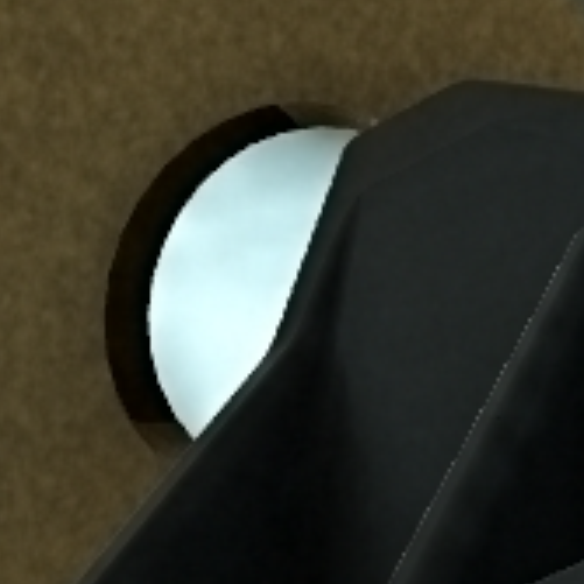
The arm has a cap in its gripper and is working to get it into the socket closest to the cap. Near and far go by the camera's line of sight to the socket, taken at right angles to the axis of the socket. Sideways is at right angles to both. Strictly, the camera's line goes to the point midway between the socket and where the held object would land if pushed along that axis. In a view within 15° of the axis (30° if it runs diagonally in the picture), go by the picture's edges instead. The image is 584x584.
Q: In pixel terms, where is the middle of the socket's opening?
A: [292, 301]

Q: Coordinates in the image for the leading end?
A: [297, 296]

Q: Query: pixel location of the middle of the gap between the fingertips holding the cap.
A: [525, 242]

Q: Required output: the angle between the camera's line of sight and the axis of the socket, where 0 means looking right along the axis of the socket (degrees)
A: 27

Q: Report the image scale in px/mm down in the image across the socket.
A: 11.8

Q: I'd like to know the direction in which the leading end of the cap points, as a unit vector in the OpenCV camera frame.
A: [-0.51, -0.02, 0.86]

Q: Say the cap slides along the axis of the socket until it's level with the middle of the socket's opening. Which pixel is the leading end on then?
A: [289, 292]

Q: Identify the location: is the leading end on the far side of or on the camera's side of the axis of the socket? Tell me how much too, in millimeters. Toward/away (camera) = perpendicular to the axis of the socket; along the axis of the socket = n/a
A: 0.6 mm to the camera's side

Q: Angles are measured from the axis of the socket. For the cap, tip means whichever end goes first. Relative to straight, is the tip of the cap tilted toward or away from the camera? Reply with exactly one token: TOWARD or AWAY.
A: TOWARD

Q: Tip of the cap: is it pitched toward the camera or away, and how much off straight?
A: Toward, 4°
